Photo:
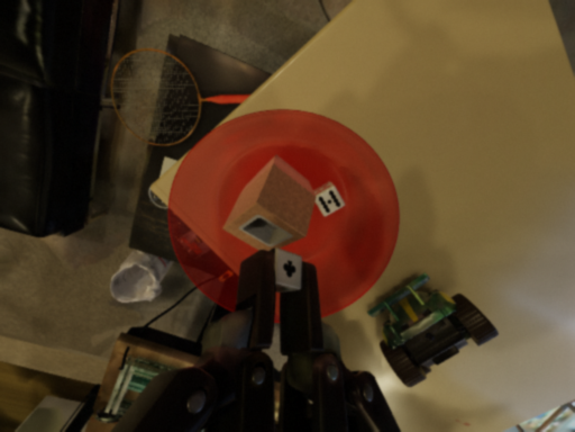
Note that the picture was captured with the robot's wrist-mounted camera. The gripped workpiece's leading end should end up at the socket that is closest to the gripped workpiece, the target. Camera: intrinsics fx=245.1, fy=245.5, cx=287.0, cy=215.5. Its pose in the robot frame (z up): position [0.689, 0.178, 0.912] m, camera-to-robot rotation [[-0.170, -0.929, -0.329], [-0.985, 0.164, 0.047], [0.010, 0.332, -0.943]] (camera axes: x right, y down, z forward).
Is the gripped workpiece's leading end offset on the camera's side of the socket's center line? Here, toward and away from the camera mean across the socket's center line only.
no
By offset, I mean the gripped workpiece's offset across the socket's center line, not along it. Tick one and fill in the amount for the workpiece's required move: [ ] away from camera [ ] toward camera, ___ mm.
Toward camera, 2.3 mm
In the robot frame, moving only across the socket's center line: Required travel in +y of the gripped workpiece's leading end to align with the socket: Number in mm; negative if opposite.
8.0
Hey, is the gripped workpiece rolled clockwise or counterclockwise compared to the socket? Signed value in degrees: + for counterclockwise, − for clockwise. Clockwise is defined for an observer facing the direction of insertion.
-6
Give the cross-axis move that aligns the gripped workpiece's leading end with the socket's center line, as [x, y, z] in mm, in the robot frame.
[6.4, 8.0, 0.4]
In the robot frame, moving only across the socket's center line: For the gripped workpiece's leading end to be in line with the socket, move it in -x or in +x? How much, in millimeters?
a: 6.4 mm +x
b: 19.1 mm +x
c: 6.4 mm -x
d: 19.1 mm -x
a
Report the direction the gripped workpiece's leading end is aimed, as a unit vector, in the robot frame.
[0.66, -0.20, -0.72]
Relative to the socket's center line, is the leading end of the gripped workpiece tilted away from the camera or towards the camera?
towards
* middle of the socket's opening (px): (264, 232)
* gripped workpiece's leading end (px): (279, 254)
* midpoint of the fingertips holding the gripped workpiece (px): (278, 263)
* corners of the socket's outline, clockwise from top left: (242, 228), (260, 216), (289, 235), (269, 245)
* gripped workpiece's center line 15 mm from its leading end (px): (276, 286)
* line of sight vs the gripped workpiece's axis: 72°
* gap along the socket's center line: 7.8 mm
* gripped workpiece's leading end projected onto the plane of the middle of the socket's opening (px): (283, 240)
